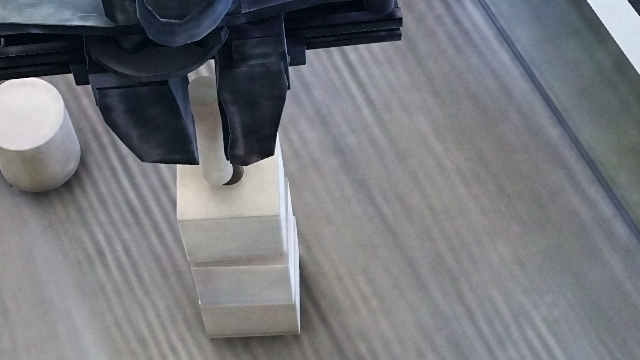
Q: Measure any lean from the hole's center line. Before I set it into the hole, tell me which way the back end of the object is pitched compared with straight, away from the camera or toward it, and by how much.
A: Toward the camera by 3°

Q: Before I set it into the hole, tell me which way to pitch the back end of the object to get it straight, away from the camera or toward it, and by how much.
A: Away from the camera by 3°

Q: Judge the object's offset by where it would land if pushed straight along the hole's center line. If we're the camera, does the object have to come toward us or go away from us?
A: away from us

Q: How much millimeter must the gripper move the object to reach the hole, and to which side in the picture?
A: 2.7 mm to the right
